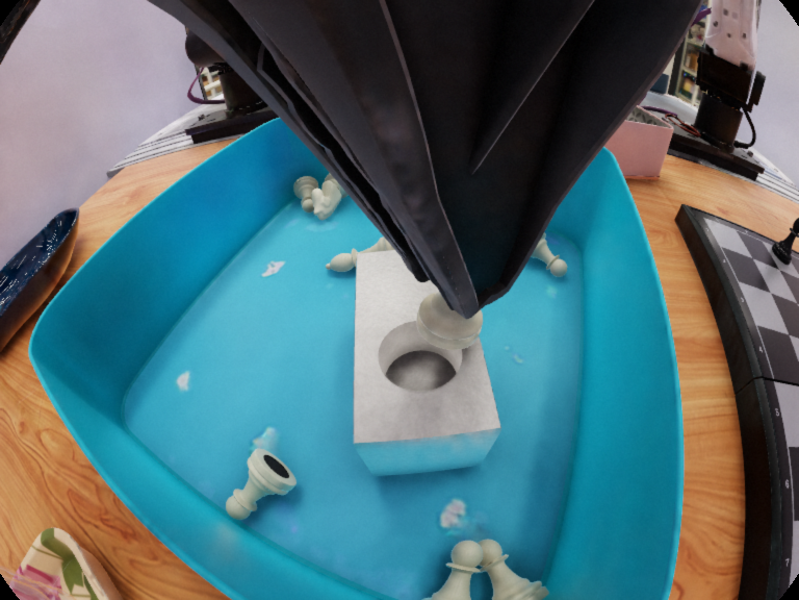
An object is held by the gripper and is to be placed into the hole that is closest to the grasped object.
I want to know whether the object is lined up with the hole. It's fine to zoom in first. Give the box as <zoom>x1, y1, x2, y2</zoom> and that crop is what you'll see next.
<zoom>320, 210, 540, 430</zoom>
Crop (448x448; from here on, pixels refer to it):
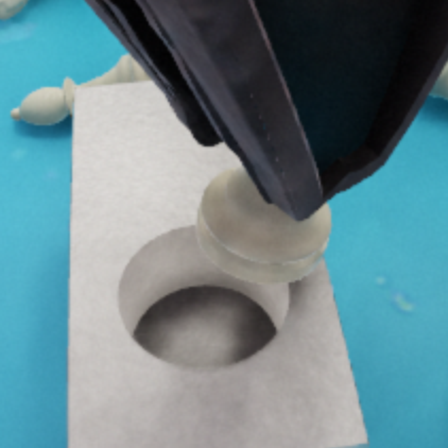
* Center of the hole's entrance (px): (203,291)
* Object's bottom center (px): (260,234)
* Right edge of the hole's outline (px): (289,293)
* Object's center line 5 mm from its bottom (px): (268,206)
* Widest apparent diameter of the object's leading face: 131 px
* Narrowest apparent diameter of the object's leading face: 93 px
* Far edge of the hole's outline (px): (207,224)
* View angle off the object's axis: 45 degrees
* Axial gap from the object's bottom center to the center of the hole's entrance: 4.1 mm

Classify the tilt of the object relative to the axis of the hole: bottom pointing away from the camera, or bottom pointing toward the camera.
Toward

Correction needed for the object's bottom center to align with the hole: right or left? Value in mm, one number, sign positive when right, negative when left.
-6.9

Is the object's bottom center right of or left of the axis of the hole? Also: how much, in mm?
Right, 6.9 mm

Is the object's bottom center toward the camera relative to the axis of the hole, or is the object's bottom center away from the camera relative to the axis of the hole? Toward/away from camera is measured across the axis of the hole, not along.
Away

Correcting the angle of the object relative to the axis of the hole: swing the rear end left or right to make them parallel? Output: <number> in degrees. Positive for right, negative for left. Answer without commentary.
-9

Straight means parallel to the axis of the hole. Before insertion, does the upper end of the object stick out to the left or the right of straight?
right
